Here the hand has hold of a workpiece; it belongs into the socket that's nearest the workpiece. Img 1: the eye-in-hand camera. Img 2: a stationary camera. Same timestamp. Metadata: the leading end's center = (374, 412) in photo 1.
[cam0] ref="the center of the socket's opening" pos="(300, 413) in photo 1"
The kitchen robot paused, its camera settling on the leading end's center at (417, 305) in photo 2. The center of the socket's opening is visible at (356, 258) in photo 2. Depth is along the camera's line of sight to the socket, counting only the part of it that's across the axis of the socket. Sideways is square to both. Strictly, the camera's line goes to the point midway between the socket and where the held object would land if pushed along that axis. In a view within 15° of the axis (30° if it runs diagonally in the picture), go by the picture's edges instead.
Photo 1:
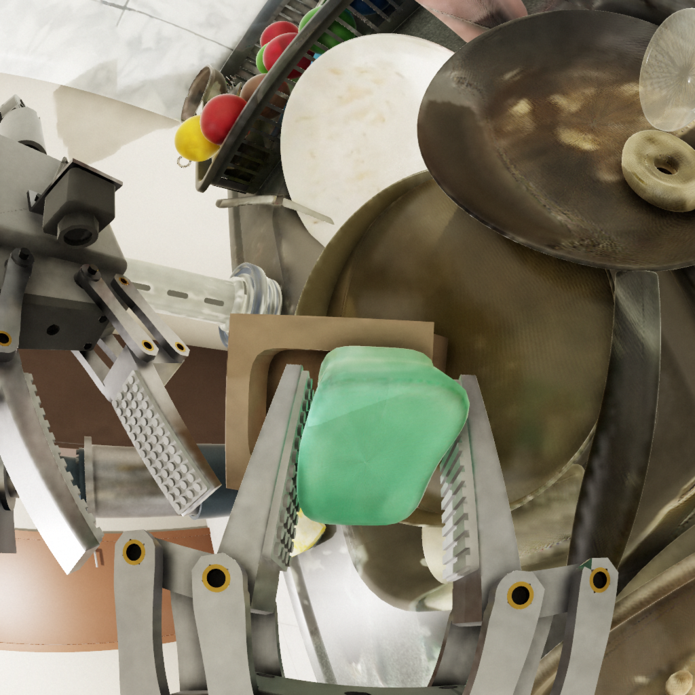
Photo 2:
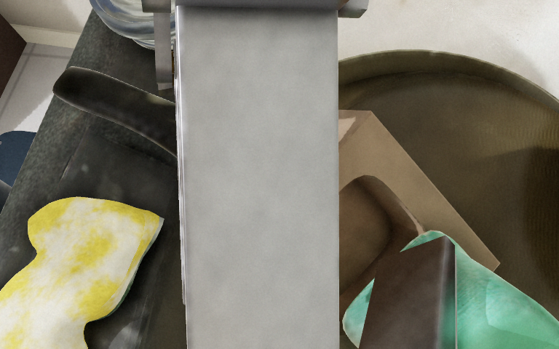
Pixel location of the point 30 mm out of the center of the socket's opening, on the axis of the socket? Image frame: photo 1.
(278, 429)

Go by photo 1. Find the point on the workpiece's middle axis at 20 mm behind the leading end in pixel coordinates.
(375, 431)

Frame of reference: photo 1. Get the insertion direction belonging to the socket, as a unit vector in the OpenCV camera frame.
[0.08, 0.02, 1.00]

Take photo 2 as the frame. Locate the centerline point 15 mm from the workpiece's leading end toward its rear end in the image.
(442, 328)

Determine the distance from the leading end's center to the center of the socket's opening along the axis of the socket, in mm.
4

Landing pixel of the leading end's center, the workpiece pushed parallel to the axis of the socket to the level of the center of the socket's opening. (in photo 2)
(411, 301)

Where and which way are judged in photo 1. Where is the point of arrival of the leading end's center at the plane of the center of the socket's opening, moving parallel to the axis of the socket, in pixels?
(374, 411)

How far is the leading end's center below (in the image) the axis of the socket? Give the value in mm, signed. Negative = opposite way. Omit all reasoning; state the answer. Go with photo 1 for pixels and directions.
-1

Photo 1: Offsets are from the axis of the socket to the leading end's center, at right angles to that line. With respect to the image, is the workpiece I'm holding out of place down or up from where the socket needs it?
up

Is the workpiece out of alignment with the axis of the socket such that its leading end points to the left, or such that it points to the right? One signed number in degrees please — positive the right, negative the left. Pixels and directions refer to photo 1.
-0.7

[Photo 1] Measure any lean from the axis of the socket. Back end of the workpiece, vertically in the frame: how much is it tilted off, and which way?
6.6°, down

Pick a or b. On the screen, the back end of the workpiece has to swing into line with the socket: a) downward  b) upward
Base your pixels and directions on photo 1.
b

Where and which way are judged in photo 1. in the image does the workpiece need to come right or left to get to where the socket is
left

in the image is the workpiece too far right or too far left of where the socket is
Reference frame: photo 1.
too far right
